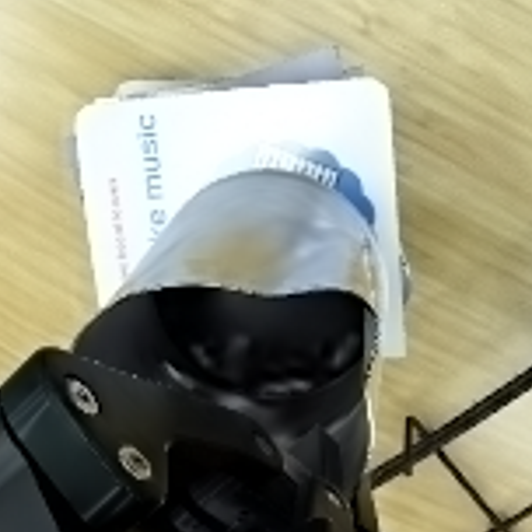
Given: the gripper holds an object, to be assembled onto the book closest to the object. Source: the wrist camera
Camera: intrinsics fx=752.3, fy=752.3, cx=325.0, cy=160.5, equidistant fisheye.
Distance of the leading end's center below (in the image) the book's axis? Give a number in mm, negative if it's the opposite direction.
16.3

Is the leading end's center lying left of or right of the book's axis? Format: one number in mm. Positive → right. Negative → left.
9.7

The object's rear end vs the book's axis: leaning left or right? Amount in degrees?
0 deg

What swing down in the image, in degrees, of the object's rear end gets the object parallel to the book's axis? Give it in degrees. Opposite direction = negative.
-1

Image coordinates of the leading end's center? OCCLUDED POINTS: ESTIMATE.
(267, 287)

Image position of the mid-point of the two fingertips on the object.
(314, 474)

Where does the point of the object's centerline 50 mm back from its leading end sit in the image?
(238, 353)

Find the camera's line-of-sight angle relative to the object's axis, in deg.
21 deg

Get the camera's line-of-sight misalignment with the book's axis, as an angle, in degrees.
18 deg

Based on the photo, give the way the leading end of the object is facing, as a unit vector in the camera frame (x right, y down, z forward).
[0.07, -0.17, 0.98]

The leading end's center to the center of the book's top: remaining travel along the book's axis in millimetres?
Unclear from this far: probably 0 to 11 mm. A closer look would help.

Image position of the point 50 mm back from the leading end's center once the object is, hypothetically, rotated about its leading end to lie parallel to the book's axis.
(237, 348)

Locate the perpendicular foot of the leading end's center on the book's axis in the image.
(235, 236)

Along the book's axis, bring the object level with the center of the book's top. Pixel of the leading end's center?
(268, 284)
